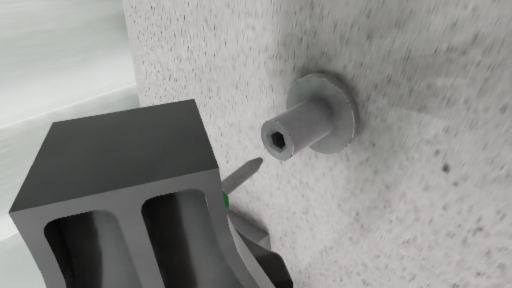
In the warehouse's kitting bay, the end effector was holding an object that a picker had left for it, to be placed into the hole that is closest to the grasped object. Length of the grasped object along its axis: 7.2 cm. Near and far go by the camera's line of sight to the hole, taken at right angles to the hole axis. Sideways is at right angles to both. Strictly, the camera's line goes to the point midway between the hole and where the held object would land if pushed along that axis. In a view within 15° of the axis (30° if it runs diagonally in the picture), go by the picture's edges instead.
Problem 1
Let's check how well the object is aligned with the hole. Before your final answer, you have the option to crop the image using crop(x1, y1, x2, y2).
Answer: crop(210, 100, 310, 200)
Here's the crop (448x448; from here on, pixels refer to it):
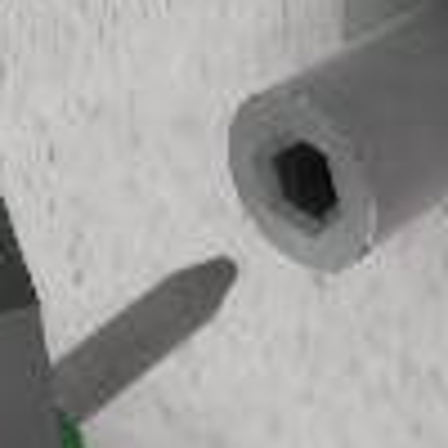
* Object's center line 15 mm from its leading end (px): [141, 335]
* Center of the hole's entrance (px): [296, 183]
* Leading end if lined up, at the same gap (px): [249, 210]
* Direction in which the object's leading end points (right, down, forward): [0.63, -0.46, 0.62]

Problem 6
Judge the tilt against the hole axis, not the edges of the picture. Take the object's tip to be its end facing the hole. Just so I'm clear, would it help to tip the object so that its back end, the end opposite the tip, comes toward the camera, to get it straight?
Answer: No

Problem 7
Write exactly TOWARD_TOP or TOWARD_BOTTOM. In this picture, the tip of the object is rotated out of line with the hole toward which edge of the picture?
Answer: TOWARD_TOP

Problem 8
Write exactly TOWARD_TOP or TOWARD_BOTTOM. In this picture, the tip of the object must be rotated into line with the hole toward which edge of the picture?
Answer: TOWARD_BOTTOM
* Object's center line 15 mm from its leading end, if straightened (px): [131, 326]
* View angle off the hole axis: 51°

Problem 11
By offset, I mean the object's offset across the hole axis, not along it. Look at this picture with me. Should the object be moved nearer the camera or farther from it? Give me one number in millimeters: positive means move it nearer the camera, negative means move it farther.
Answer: +9 mm
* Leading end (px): [229, 266]
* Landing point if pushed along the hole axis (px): [274, 238]
